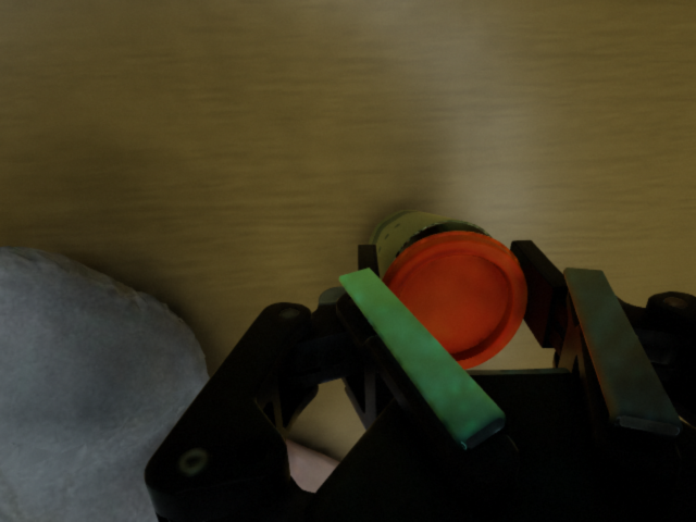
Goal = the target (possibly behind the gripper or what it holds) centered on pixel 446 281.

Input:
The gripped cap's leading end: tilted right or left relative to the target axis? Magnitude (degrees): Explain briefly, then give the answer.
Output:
Leading end at [450, 300]
10 mm back along its center line: [457, 314]
If it were straight, that would be at [460, 311]
The difference has a component of 2.7 px left
At about 2.93 px/mm, that's 2.7 / 2.93 = 0.9 mm
Its rear end leans asin(0.9 / 10) = 5° that way, so its leading end points right
Answer: right, 5 degrees
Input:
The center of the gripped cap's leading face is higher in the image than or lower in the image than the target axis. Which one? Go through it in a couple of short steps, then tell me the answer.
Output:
Leading end at [450, 300], target at [446, 281]
Gap along the axis ≈ 9.0 mm
Pushed straight on, it lands at [442, 292]
Its miss has a component of 11.4 px toward the bottom of the picture
Scale that way ≈ 2.58 px/mm
Offset = 11.4 / 2.58 = 4.4 mm
Answer: lower
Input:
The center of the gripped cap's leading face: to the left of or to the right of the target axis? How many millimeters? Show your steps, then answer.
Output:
Leading end at [450, 300], target at [446, 281]
Gap along the axis ≈ 9.0 mm
Pushed straight on, it lands at [442, 292]
Its miss has a component of 3.7 px left
Scale that way ≈ 2.62 px/mm
Offset = 3.7 / 2.62 = 1.4 mm
Answer: left, 1.4 mm
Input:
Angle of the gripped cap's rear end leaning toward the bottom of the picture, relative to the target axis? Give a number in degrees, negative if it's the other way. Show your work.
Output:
Leading end at [450, 300]
10 mm back along its center line: [457, 314]
If it were straight, that would be at [460, 311]
The difference has a component of 3.7 px toward the bottom of the picture
At about 2.85 px/mm, that's 3.7 / 2.85 = 1.3 mm
Its rear end leans asin(1.3 / 10) = 7° that way, so its leading end points toward the top of the picture
Answer: 7
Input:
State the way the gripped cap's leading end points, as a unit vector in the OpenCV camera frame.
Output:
[-0.02, -0.37, 0.93]
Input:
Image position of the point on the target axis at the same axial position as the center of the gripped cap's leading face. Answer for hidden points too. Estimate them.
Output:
[454, 288]
